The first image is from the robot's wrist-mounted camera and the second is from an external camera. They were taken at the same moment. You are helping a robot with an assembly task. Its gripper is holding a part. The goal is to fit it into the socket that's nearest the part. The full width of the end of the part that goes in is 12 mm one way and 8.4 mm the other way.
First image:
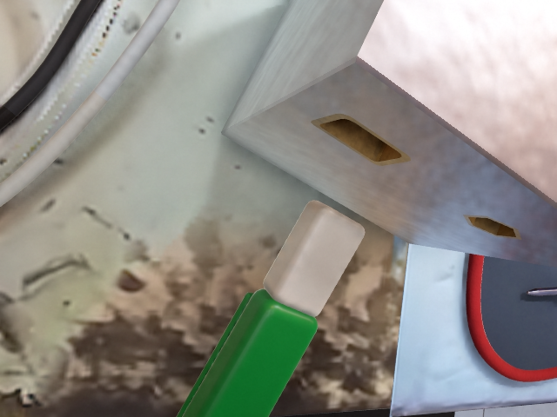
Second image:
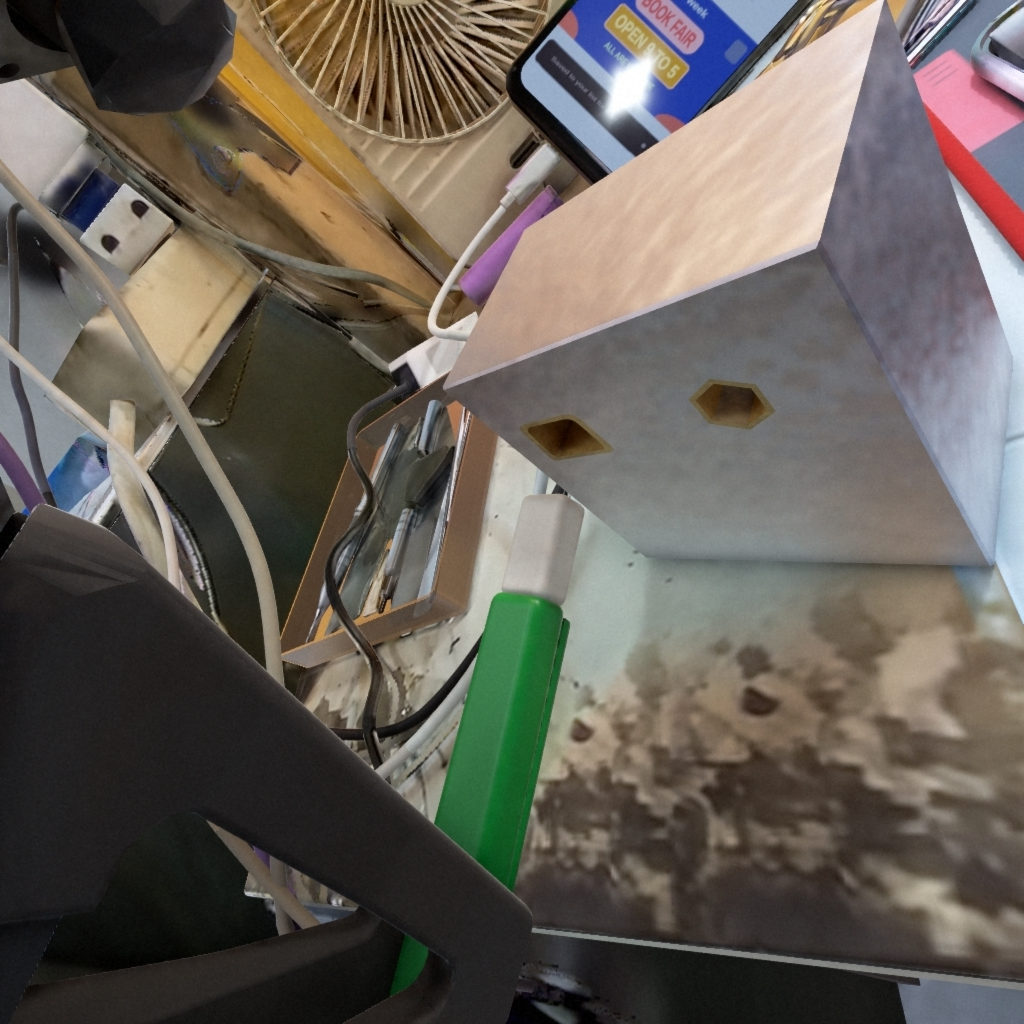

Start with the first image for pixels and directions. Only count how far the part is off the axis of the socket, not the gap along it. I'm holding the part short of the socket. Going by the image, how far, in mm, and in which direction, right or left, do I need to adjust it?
1.7 mm, left

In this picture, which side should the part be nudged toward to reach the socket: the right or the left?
It should be nudged toward the left.

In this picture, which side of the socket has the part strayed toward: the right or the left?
It has strayed toward the right.

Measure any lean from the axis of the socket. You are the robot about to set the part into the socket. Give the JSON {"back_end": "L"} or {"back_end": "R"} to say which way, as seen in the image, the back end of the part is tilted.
{"back_end": "L"}

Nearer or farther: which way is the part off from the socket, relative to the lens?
Farther

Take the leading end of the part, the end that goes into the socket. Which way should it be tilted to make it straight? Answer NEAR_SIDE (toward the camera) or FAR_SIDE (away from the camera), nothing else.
FAR_SIDE

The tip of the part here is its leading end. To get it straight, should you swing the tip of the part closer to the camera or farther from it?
farther

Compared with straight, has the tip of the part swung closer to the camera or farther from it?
closer
